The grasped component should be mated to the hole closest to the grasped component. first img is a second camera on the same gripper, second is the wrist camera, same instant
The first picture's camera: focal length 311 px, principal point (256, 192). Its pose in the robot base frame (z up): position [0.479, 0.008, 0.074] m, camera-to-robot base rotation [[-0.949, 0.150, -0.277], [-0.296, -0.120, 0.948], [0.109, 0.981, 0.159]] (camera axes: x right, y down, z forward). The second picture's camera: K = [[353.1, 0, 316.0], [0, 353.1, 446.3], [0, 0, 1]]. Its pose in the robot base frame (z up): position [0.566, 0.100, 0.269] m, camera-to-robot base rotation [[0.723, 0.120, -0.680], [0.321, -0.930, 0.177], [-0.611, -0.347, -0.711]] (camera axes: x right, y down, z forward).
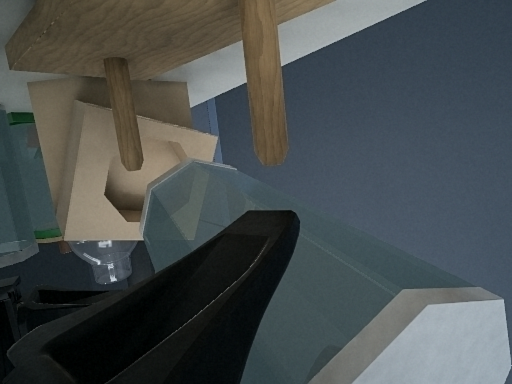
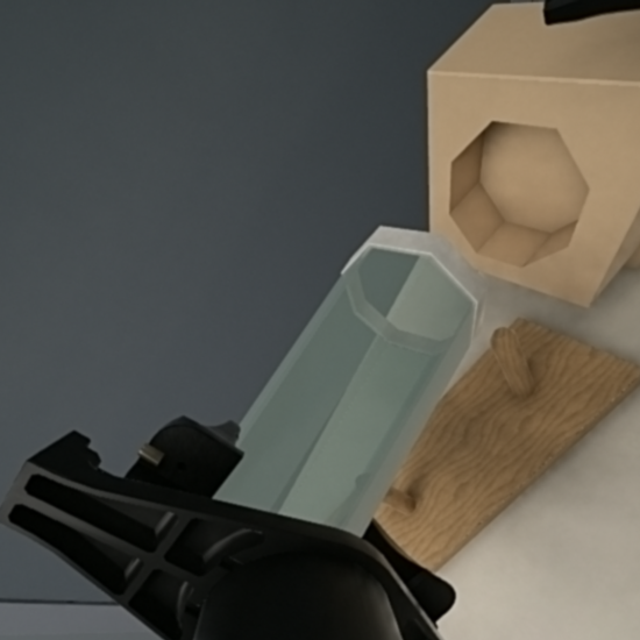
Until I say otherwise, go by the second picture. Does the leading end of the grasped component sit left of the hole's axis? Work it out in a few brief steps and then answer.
Leading end at (415, 292), hole at (508, 203)
Gap along the axis ≈ 80.6 mm
Pushed straight in, it lands at (500, 198)
Its miss has a component of 9.6 px left
Scale that way ≈ 1.69 px/mm
Offset = 9.6 / 1.69 = 5.7 mm
Final answer: Yes
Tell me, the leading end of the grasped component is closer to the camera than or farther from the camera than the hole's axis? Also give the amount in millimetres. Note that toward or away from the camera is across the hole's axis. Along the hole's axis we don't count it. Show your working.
The second picture: leading end at (415, 292), hole at (508, 203)
The first picture: leading end at (198, 213), hole at (153, 181)
Let g be the gap along the axis, d the offset away from the second picture's camera, and s the offset to the right in the second picture
s ≈ -5.7 mm
In the second picture it looks 55.5 mm out along the axis: 0.68 g + 0.73 d + 0.01 s = 55.5
In the first picture it looks -0.6 mm across the axis (down is positive): -1.0 d - 0.07 s = -0.6
Solving: g = 80.6 mm, d = 1.0 mm
Final answer: Farther, 1.0 mm
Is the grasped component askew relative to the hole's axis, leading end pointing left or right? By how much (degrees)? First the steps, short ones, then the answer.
Leading end at (415, 292)
50 mm back along its center line: (372, 361)
If it were straight, that would be at (358, 355)
The difference has a component of 14.1 px right
At about 1.82 px/mm, that's 14.1 / 1.82 = 7.7 mm
Its rear end leans asin(7.7 / 50) = 9° that way, so its leading end points left
Final answer: Left, 9°
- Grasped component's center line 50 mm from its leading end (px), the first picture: (222, 239)
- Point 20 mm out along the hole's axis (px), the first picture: (161, 187)
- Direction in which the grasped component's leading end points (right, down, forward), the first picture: [-0.45, -0.25, 0.86]
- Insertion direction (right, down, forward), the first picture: [-0.60, -0.28, 0.75]
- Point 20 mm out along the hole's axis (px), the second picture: (487, 226)
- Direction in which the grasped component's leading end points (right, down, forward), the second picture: [0.52, -0.83, 0.18]
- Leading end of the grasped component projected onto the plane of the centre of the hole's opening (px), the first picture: (158, 184)
